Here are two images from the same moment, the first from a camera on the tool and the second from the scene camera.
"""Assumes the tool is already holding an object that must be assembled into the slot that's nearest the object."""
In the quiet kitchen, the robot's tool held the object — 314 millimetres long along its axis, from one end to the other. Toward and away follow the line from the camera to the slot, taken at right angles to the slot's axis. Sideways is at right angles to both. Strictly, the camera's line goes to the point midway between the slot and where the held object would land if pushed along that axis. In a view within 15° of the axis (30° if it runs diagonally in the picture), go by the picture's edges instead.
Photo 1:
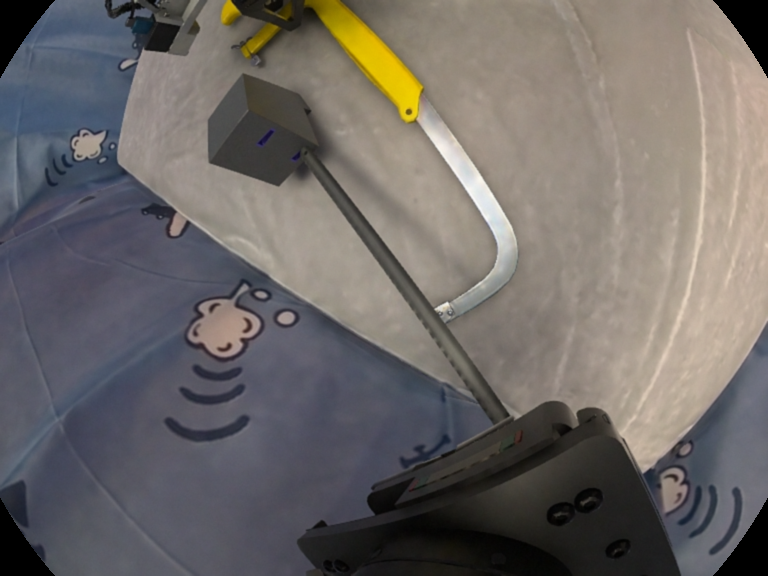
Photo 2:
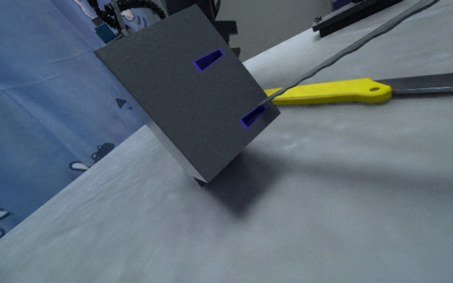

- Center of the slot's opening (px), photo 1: [300, 153]
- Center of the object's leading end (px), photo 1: [302, 148]
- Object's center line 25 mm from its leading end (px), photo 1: [316, 166]
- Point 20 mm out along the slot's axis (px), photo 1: [306, 171]
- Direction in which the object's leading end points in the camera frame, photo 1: [-0.55, -0.78, 0.31]
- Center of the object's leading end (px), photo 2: [259, 104]
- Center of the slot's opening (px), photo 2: [255, 115]
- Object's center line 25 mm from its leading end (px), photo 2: [302, 77]
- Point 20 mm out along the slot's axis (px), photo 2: [279, 100]
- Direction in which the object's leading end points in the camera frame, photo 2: [-0.48, 0.21, 0.85]
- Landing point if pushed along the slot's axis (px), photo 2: [258, 105]
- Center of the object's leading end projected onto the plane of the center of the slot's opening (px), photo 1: [302, 148]
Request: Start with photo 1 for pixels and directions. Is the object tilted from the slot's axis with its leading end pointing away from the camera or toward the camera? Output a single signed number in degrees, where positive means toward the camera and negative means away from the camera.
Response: -3
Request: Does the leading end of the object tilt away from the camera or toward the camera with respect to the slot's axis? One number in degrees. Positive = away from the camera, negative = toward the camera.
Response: 3
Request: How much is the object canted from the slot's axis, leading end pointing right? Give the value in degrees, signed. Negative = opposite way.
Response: -11
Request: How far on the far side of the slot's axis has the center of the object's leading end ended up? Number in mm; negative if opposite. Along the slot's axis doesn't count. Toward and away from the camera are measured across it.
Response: -5
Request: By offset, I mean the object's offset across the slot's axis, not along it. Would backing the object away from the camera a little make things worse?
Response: No
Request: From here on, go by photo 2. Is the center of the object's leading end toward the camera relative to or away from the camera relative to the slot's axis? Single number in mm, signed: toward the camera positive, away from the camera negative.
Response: -5
